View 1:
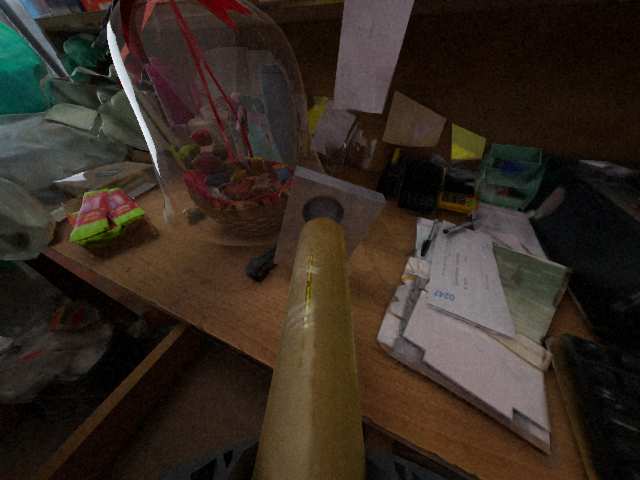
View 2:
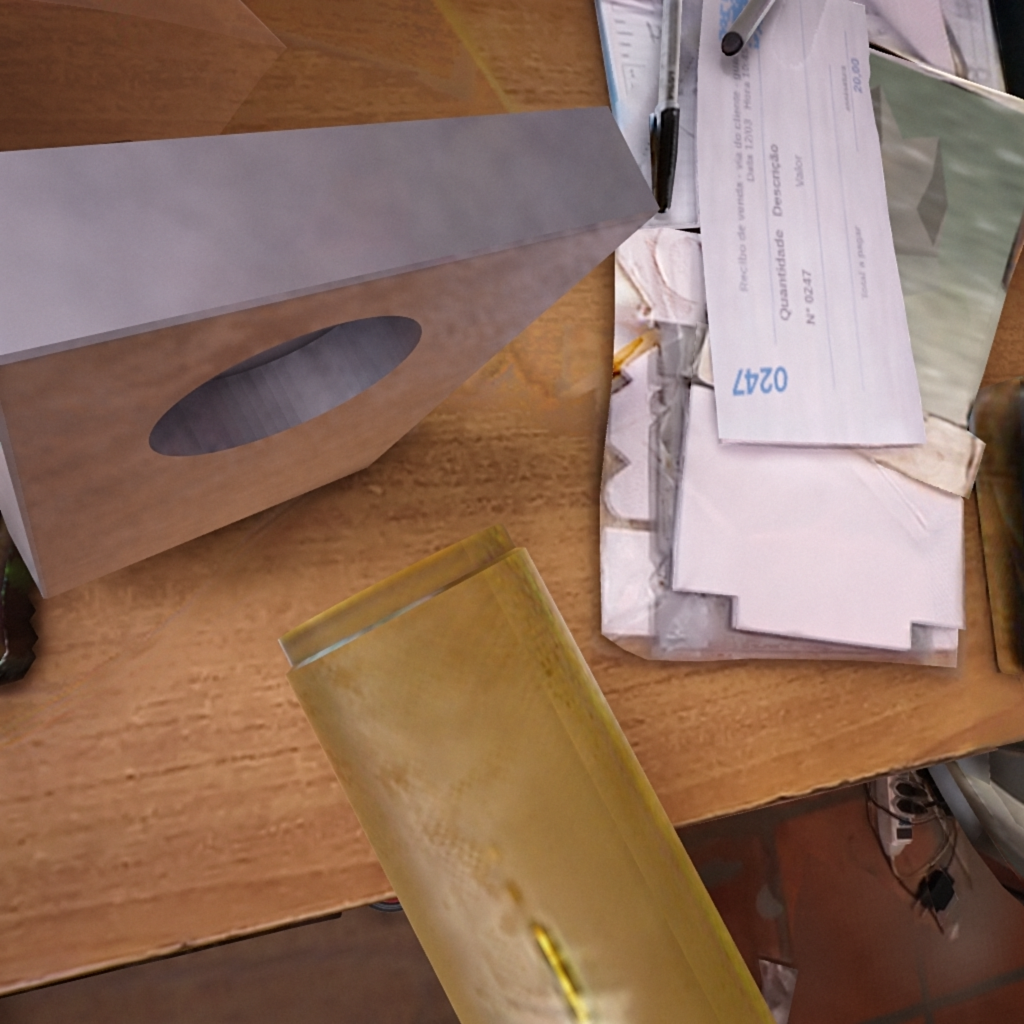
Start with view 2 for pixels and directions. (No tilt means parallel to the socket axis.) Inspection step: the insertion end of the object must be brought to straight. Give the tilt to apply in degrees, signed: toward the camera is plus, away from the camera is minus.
4°
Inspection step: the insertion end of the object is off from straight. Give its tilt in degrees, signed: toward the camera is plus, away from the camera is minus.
-4°
